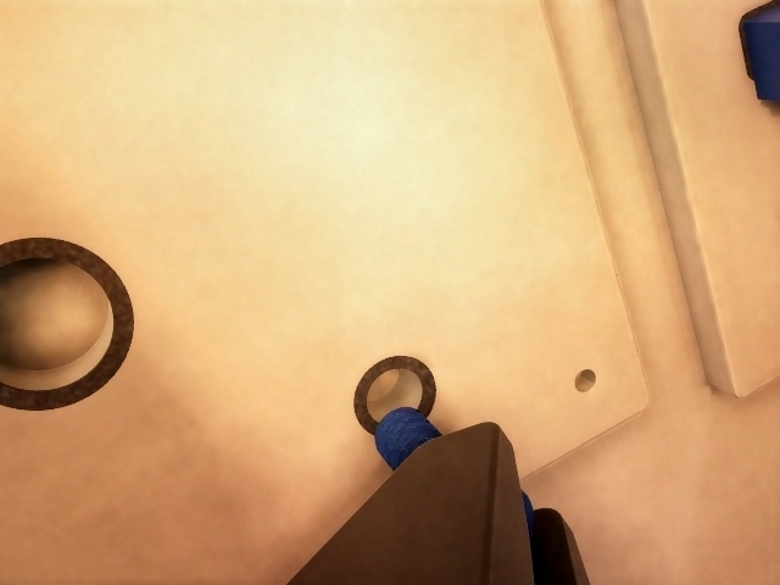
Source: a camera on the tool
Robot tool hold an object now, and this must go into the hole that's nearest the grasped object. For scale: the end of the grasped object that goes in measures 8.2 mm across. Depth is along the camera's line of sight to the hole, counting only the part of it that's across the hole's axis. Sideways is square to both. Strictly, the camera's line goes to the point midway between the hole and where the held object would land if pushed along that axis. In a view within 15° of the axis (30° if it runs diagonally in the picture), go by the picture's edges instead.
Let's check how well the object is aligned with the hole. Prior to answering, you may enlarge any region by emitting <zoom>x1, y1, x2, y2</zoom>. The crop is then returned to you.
<zoom>290, 310, 510, 530</zoom>
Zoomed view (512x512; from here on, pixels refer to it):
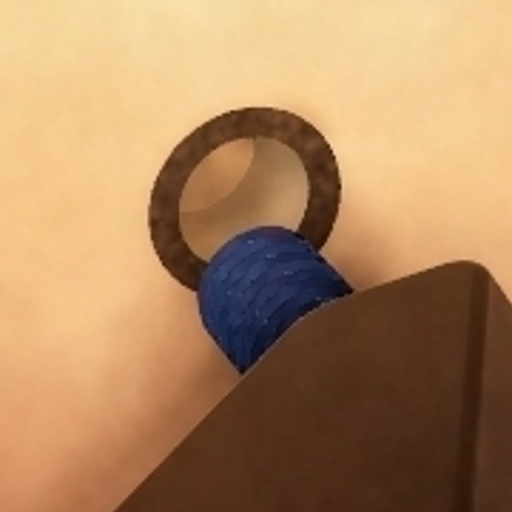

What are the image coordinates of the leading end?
[257, 285]

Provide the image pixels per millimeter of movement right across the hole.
16.3

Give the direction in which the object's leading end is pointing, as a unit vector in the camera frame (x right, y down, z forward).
[-0.35, -0.29, 0.89]

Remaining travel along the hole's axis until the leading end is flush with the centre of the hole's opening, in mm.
2 mm

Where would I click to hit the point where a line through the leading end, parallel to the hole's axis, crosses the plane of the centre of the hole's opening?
[243, 270]

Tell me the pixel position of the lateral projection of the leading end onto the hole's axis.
[260, 218]

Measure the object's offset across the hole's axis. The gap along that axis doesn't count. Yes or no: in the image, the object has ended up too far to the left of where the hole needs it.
Yes

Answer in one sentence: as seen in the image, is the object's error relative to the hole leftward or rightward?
Its error is leftward.

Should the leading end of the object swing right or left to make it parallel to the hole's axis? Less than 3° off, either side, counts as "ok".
ok

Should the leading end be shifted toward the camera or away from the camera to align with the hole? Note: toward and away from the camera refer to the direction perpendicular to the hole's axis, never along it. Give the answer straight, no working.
toward

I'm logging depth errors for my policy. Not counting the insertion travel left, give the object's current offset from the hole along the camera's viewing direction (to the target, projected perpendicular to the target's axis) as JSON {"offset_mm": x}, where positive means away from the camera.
{"offset_mm": 3}
